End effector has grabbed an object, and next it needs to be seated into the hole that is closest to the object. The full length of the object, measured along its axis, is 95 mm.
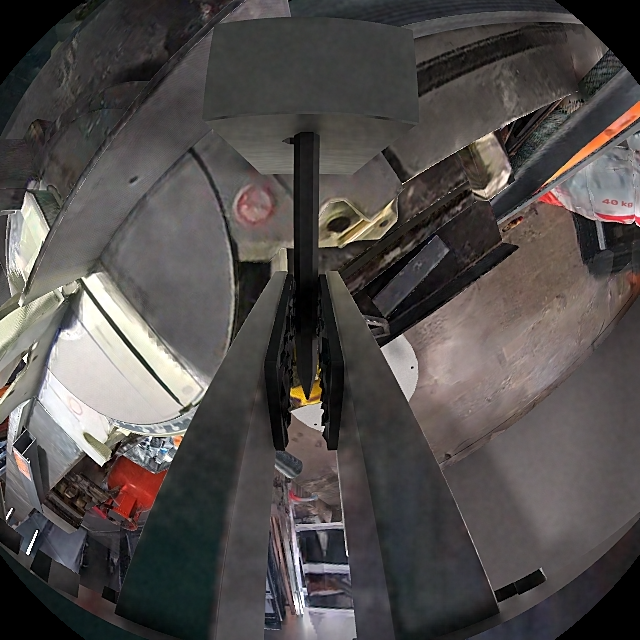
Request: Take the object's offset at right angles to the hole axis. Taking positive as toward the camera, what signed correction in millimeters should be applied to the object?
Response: -9 mm

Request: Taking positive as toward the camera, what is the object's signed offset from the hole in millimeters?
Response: +9 mm
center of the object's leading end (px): (306, 134)
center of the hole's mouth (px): (296, 141)
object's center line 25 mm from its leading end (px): (306, 211)
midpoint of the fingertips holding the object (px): (306, 304)
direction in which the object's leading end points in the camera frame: [0.01, -0.92, -0.39]

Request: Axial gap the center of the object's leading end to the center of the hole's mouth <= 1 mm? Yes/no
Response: yes
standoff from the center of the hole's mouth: 0 mm
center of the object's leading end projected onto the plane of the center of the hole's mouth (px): (306, 133)
